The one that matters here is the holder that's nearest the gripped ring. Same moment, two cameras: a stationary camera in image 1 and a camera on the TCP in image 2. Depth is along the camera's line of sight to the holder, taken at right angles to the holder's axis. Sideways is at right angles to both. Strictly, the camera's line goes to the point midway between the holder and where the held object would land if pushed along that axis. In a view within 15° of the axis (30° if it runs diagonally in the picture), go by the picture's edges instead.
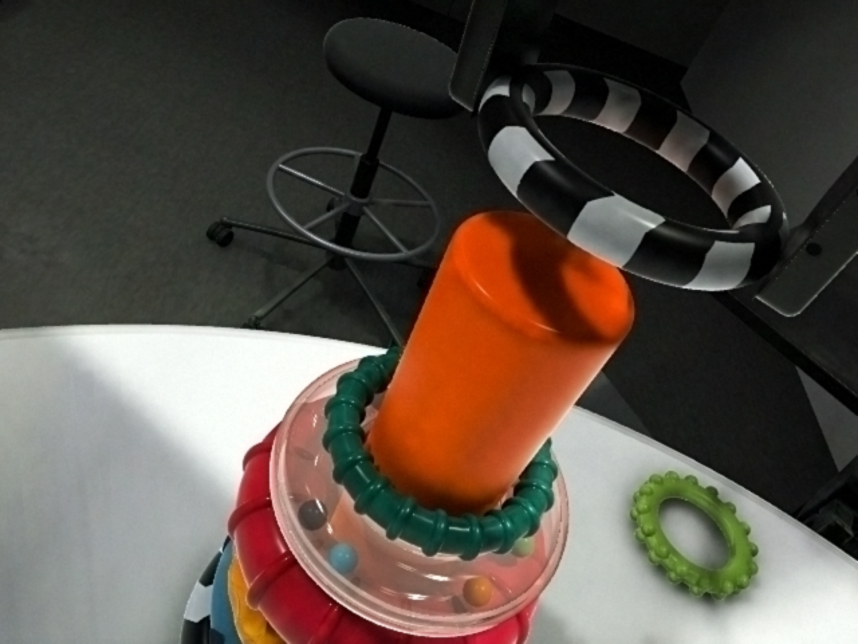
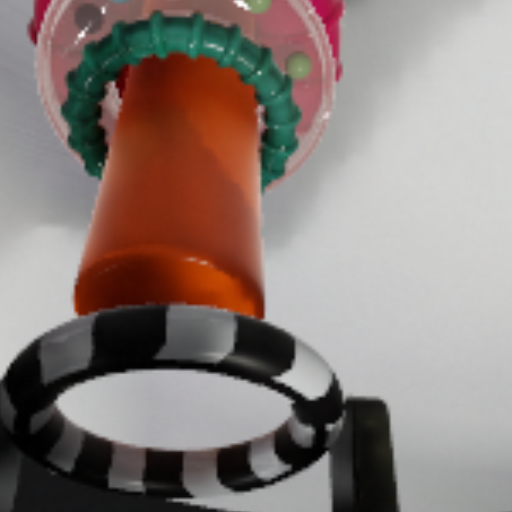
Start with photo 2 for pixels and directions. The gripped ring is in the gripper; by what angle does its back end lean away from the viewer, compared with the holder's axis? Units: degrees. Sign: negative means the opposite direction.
0
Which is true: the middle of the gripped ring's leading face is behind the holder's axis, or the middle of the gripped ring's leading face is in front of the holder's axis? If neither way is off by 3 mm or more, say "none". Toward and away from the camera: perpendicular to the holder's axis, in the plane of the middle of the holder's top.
in front
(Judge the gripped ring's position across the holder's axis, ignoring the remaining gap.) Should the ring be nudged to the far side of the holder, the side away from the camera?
Yes
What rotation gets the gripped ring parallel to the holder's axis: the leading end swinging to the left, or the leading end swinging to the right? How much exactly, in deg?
0 degrees
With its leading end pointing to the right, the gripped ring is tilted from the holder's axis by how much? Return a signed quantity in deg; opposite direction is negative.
0
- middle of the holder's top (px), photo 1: (549,265)
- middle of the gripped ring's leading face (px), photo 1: (620,190)
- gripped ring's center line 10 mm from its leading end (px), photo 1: (648,144)
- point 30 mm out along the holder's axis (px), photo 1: (624,136)
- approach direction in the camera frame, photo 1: [-0.33, 0.70, 0.64]
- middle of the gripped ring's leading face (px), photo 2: (179,391)
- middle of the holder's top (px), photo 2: (169,319)
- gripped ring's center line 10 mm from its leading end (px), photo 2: (175,442)
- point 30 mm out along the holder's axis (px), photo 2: (155,454)
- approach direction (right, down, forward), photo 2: [-0.02, -0.76, 0.65]
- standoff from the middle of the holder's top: 19.5 mm
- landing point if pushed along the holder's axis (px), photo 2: (186,308)
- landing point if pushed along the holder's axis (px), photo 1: (572,268)
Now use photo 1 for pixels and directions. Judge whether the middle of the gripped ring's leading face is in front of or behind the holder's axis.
behind
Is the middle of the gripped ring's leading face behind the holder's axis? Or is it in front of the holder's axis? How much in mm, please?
3.6 mm behind
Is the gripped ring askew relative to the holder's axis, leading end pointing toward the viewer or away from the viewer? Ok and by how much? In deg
0 degrees
